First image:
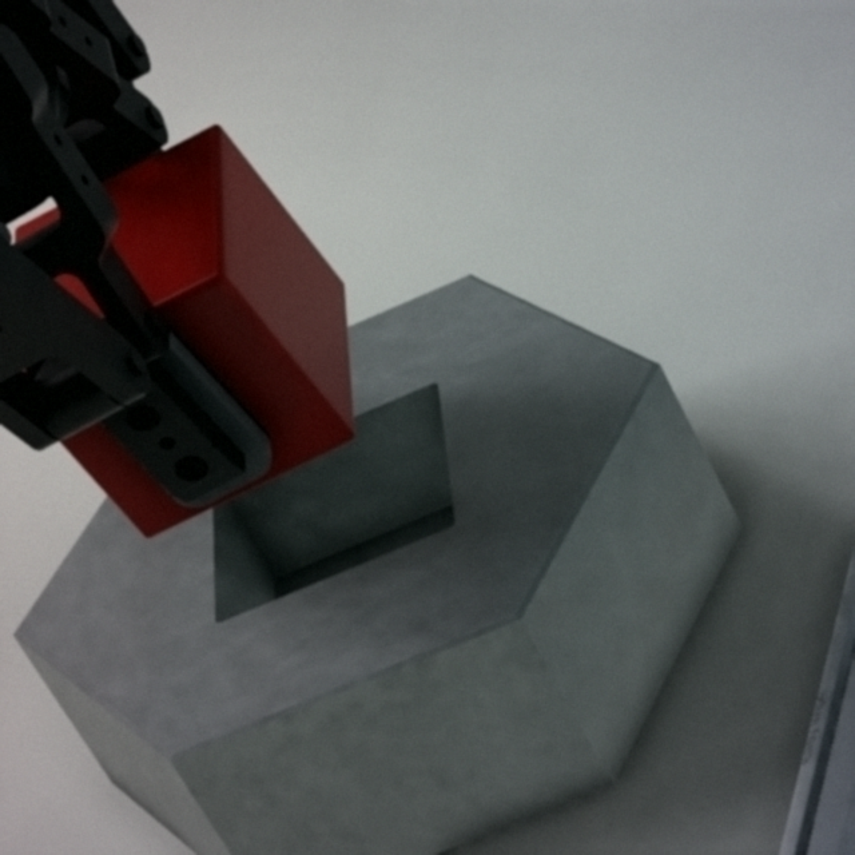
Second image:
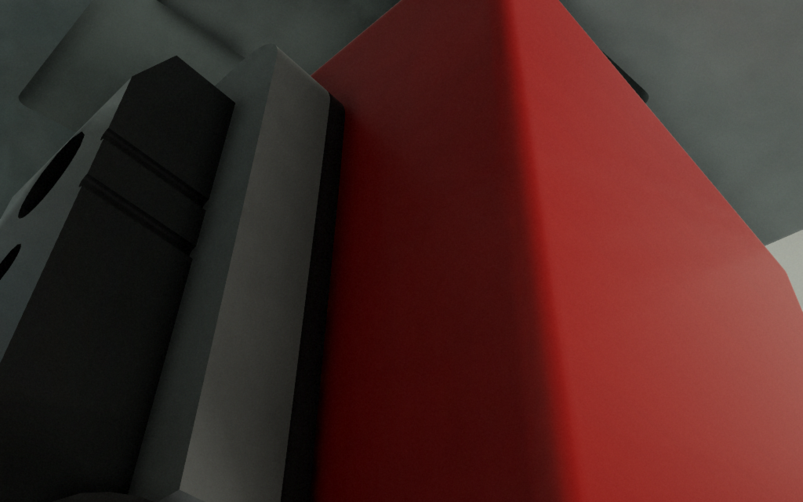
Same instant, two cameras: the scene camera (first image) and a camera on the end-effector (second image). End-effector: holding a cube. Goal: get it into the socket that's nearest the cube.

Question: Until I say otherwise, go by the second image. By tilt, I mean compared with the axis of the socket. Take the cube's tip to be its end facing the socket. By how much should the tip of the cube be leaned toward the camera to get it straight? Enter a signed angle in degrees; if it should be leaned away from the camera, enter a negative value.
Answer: 9°
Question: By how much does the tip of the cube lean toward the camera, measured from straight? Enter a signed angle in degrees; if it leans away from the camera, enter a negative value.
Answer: -9°
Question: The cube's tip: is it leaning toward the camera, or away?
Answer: away
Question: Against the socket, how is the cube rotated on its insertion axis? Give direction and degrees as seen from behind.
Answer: Clockwise 4°
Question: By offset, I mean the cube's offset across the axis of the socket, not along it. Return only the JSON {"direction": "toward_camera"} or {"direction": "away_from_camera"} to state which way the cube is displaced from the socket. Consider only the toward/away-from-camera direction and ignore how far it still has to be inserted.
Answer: {"direction": "away_from_camera"}
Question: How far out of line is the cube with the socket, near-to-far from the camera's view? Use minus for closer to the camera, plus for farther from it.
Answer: +1.4 mm
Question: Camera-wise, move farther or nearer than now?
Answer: Nearer
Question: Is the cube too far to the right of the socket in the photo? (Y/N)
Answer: Y
